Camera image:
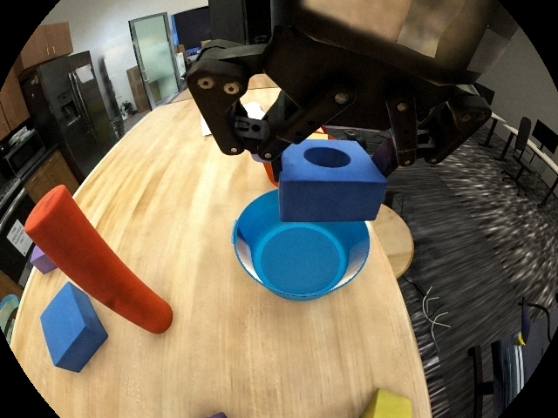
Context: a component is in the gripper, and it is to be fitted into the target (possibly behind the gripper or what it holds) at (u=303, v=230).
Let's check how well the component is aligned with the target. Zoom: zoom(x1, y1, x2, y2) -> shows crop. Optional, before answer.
zoom(170, 150, 420, 400)
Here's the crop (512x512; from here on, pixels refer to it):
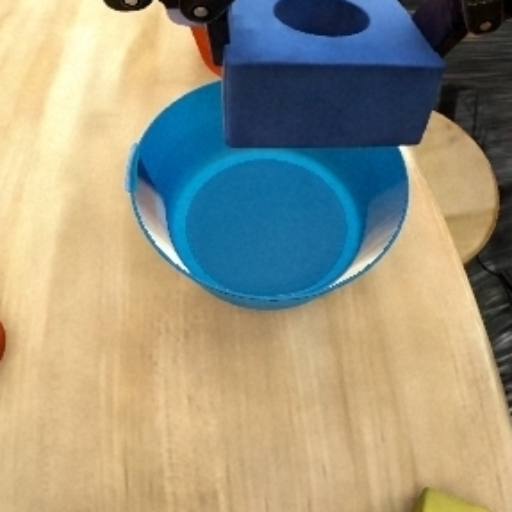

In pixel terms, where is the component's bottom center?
(310,89)

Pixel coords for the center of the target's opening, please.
(272,165)

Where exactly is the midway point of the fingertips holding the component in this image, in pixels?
(319,55)

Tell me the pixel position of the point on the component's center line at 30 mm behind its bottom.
(318,27)

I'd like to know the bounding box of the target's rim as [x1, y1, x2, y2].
[137, 77, 405, 294]

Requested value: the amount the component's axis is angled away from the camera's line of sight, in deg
56 degrees

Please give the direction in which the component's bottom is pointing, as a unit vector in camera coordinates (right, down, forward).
[0.01, 0.78, 0.63]

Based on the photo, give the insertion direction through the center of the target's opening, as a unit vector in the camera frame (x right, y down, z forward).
[0.04, 0.70, 0.72]

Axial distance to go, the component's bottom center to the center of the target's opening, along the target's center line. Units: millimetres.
19.2 mm

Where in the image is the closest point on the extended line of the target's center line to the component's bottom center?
(274,134)

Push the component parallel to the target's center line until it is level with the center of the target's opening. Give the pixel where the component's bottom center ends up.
(306,120)

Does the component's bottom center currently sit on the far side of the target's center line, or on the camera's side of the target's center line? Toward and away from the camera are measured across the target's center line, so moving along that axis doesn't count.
far side

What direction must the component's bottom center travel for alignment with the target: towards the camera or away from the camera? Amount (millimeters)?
towards, 28.5 mm

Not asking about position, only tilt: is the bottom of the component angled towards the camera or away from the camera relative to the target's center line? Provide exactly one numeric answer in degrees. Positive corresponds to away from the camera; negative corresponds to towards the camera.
-7

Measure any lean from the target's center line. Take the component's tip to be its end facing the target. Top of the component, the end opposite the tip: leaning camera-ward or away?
Away
